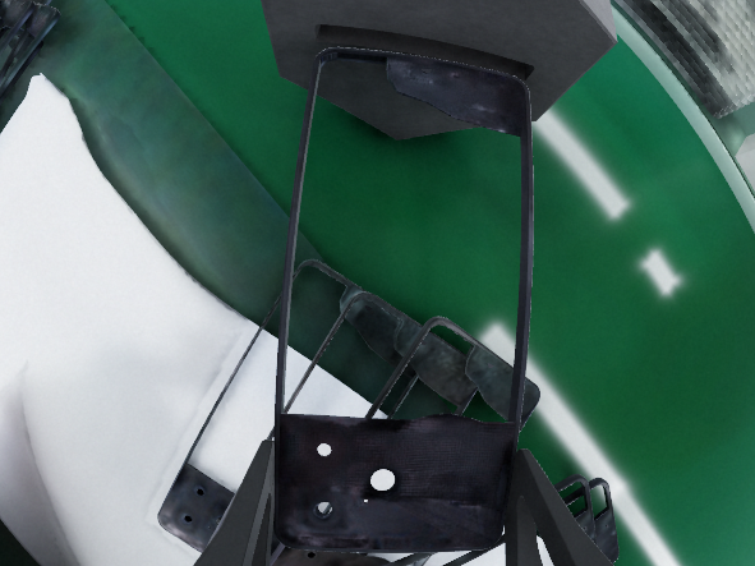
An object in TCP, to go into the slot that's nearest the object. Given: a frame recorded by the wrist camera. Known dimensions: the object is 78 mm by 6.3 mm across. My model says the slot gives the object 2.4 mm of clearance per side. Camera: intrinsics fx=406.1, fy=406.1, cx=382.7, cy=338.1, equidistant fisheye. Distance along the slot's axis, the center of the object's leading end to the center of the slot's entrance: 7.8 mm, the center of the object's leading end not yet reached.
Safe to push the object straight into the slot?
No. Tilt the object's rear end 3° left, pivoting on its leading end. Then slide it straight in.
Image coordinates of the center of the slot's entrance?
(426, 47)
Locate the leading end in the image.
(425, 60)
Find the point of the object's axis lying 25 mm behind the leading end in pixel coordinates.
(423, 116)
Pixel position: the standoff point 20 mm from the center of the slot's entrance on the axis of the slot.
(421, 88)
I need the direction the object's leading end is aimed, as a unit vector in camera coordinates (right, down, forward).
[0.08, -1.00, -0.02]
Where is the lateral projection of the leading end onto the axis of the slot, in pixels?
(424, 62)
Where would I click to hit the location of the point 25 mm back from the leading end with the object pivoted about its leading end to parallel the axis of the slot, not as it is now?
(418, 116)
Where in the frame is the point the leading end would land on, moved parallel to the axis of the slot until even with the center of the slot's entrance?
(427, 45)
